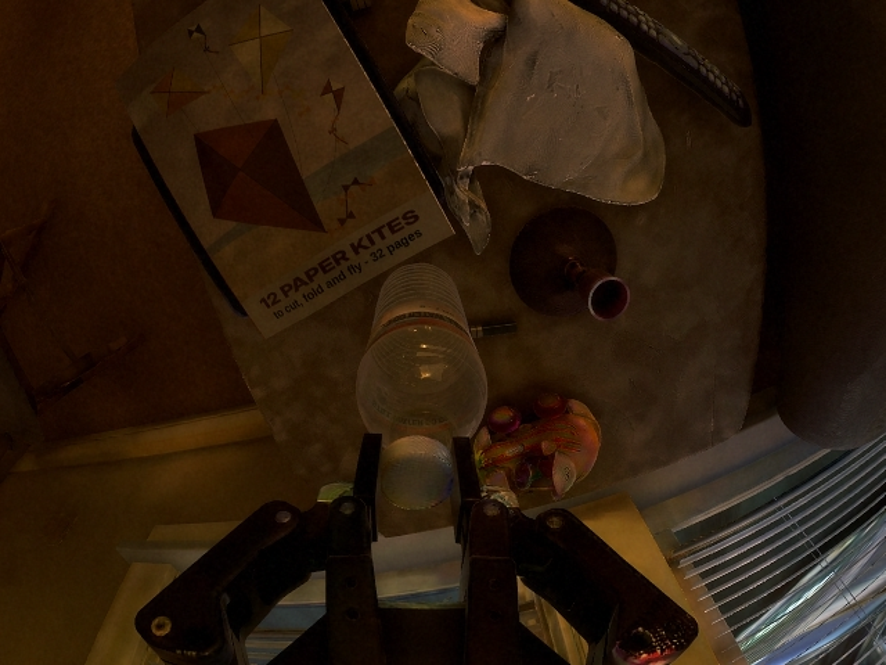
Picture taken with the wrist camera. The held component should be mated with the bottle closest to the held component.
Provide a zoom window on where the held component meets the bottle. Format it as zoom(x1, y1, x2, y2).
zoom(350, 390, 490, 530)
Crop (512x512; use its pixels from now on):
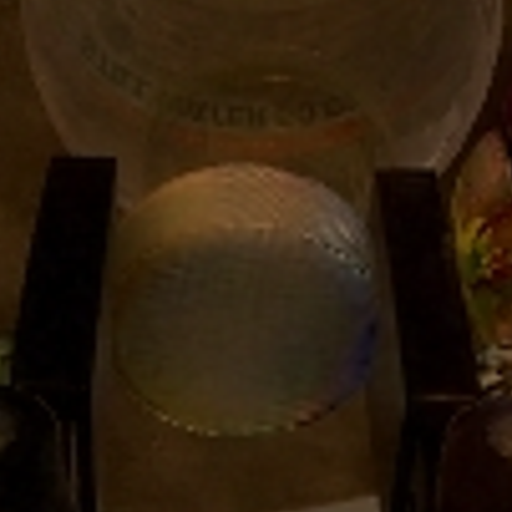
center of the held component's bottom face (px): [241, 277]
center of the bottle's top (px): [270, 229]
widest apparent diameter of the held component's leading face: 278 px
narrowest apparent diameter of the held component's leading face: 214 px
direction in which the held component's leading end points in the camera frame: [-0.07, -0.34, 0.94]
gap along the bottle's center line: 0.77 cm
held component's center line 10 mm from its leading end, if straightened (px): [243, 343]
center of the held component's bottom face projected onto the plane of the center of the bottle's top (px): [241, 230]
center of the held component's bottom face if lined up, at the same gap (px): [271, 275]
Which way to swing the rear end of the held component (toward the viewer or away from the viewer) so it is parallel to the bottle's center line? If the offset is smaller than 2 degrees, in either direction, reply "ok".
away
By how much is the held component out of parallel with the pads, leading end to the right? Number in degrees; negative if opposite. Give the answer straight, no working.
0
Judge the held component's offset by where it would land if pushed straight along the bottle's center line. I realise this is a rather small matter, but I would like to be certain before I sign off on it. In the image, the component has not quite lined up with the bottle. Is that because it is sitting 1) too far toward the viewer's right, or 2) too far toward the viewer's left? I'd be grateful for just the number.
2
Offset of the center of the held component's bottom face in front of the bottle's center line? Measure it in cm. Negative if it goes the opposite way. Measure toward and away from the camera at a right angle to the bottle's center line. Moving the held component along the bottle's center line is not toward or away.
-0.01
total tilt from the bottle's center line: 4 degrees
